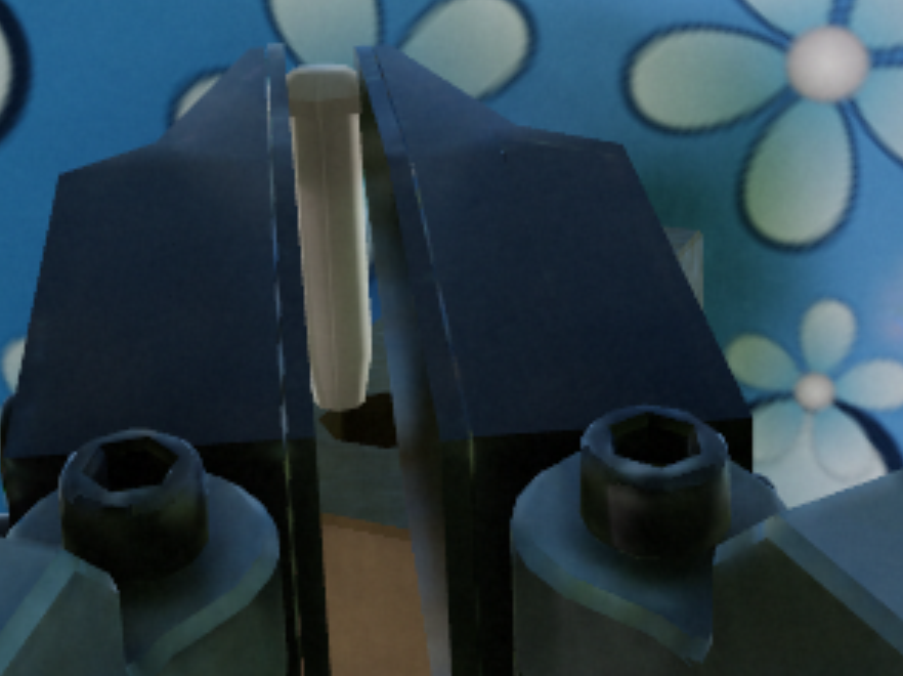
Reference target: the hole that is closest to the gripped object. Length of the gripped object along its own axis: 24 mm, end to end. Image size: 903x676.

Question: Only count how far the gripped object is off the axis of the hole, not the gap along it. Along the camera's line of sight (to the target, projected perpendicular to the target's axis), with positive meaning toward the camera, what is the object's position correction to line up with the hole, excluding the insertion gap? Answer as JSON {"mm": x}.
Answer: {"mm": -3}
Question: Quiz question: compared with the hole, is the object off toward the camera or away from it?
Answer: Toward it
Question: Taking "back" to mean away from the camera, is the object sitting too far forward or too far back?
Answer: too far forward
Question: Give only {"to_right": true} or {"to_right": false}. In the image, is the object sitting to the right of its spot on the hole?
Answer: {"to_right": false}
